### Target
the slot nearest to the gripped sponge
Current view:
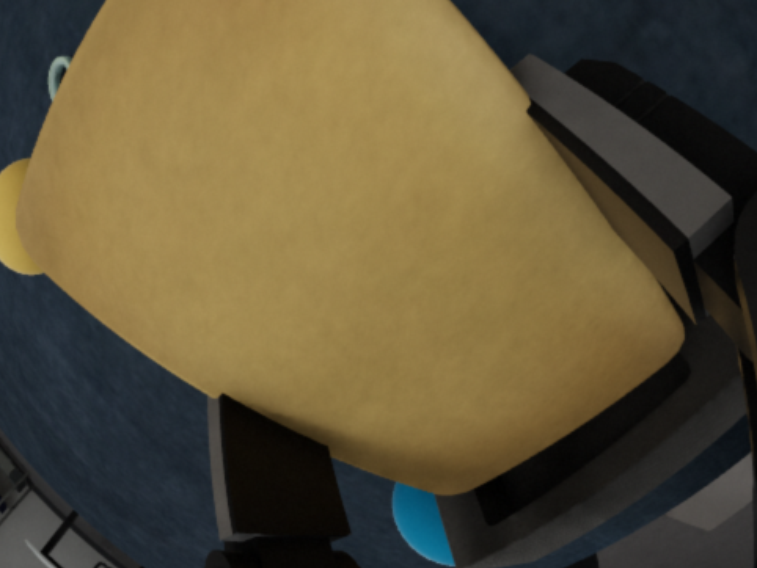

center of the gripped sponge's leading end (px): (548, 393)
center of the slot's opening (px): (557, 422)
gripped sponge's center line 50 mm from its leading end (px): (398, 286)
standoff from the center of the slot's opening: 9 mm
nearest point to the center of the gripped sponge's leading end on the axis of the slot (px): (536, 418)
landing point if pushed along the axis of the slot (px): (568, 398)
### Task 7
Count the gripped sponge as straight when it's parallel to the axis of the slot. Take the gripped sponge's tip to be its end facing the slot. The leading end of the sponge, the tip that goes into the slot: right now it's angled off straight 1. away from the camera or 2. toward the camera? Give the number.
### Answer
1
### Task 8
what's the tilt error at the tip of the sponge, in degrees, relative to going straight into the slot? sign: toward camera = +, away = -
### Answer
-4°
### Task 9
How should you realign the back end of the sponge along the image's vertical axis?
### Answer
Tilt it down
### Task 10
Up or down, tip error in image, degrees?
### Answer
Down 12°
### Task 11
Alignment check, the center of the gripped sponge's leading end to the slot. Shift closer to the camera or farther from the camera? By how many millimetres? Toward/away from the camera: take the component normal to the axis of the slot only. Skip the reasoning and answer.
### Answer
farther, 2 mm
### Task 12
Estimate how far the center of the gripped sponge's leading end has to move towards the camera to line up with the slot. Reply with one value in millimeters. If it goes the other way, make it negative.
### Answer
-2
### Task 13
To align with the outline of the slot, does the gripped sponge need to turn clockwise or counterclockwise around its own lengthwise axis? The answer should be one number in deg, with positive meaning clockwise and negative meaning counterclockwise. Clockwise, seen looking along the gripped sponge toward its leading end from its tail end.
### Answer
-1
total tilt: 12 degrees
